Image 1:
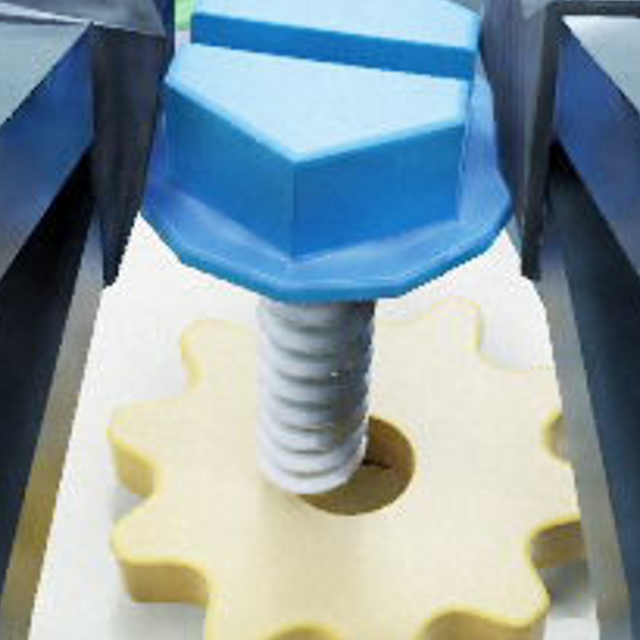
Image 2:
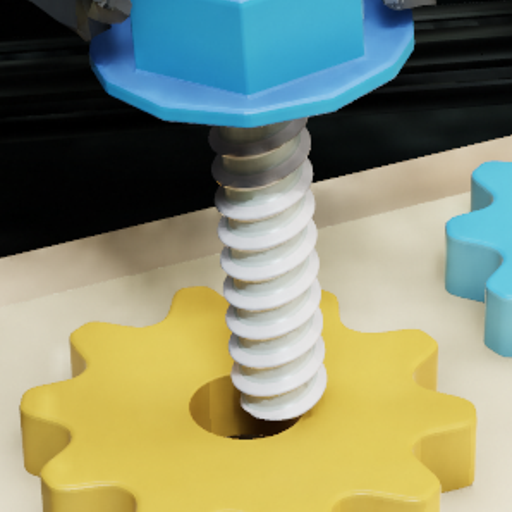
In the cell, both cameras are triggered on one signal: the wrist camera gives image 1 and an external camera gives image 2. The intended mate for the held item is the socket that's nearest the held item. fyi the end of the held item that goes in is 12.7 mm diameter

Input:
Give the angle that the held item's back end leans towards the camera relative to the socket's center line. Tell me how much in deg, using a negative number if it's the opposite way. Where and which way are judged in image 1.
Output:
-1

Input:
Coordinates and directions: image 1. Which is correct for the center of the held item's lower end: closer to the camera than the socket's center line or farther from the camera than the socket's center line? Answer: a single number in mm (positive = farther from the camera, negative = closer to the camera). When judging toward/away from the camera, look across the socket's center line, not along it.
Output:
0.5

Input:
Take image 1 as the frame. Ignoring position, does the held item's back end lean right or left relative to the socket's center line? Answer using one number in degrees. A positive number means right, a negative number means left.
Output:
3

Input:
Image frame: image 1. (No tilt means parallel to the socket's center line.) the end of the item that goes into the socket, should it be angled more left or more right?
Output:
right
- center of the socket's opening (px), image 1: x=350, y=463
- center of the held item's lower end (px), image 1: x=310, y=457
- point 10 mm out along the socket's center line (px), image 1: x=347, y=410
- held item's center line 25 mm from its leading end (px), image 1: x=315, y=310
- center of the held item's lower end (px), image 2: x=281, y=397
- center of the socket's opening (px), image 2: x=246, y=404
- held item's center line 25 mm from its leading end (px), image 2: x=267, y=217
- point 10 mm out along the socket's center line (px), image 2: x=245, y=333
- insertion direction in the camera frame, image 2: [0.03, 0.84, 0.55]
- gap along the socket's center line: 0.9 mm
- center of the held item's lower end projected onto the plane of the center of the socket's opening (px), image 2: x=282, y=403
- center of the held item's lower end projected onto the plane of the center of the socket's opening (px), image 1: x=310, y=461
